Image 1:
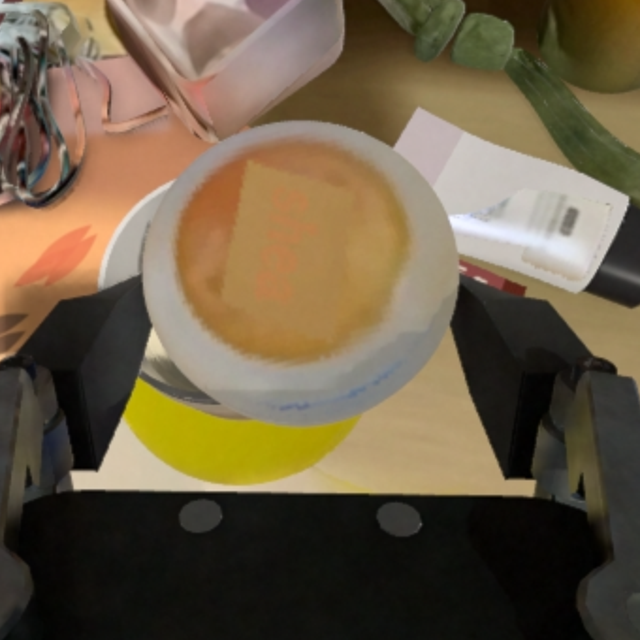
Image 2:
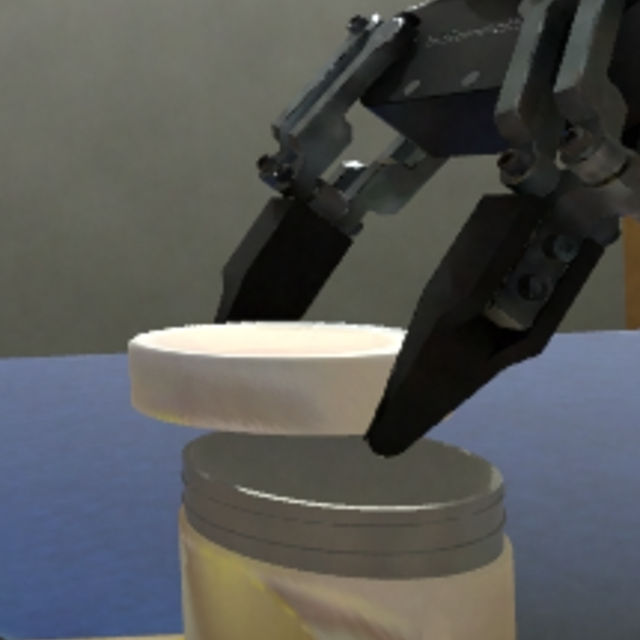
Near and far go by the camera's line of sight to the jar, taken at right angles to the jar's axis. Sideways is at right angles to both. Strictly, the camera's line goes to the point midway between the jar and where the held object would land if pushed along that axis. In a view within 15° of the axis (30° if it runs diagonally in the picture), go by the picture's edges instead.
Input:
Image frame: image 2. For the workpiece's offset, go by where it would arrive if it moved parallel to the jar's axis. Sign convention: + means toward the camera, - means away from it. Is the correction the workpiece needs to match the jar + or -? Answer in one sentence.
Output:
The correction is +.
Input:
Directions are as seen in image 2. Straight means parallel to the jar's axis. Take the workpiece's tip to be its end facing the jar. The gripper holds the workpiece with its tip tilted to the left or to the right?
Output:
The tip is tilted to the right.
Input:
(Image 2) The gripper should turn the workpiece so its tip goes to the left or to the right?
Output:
So the tip goes to the left.
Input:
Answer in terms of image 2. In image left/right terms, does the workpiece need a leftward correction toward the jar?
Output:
No
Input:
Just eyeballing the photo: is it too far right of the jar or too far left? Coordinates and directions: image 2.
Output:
It's too far left.
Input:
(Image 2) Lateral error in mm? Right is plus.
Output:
-9.5 mm
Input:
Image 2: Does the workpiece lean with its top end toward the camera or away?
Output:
away
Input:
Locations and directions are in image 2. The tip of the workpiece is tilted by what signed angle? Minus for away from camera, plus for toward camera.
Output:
+4°
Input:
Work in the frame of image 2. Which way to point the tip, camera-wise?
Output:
Away from the camera.
